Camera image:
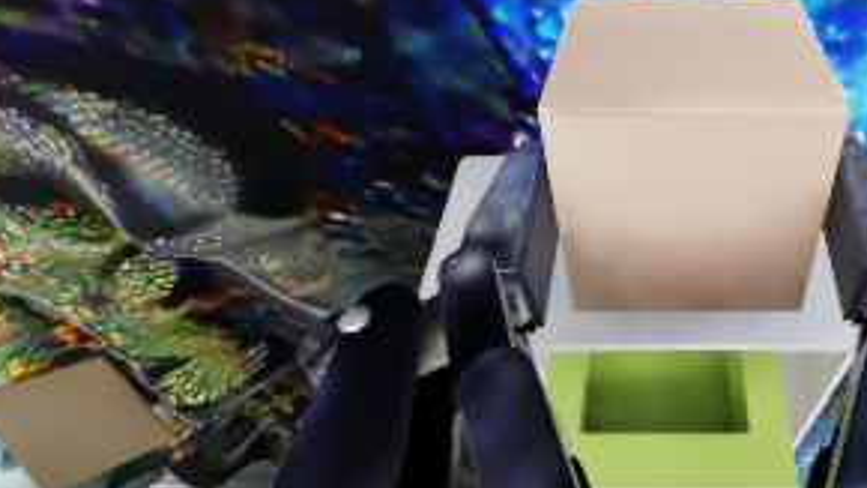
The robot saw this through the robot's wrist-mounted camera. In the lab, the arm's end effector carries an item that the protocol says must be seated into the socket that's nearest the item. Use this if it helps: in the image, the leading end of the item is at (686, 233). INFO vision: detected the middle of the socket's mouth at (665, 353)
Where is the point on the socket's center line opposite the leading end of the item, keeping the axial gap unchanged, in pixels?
(687, 234)
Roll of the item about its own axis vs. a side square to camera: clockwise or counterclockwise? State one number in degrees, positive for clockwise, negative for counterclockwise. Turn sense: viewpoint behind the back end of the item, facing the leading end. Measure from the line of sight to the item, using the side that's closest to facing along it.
-2.3
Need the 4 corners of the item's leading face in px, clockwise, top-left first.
(595, 171), (771, 173), (802, 312), (572, 313)
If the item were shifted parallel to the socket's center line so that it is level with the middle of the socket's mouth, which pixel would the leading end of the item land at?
(664, 352)
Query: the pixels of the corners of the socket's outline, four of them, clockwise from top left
(591, 284), (734, 290), (750, 433), (578, 433)
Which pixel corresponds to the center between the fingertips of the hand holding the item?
(689, 140)
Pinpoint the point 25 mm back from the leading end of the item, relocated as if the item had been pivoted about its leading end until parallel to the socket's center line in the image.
(697, 171)
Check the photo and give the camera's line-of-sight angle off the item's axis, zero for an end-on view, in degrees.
47.2
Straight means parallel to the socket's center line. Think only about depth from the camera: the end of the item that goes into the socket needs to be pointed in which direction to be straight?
Away from the camera
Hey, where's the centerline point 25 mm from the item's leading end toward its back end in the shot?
(688, 163)
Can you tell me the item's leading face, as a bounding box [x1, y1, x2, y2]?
[572, 171, 802, 313]
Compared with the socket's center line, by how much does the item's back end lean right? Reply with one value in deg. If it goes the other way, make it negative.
-6.3
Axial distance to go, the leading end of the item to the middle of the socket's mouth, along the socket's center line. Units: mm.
72.6 mm
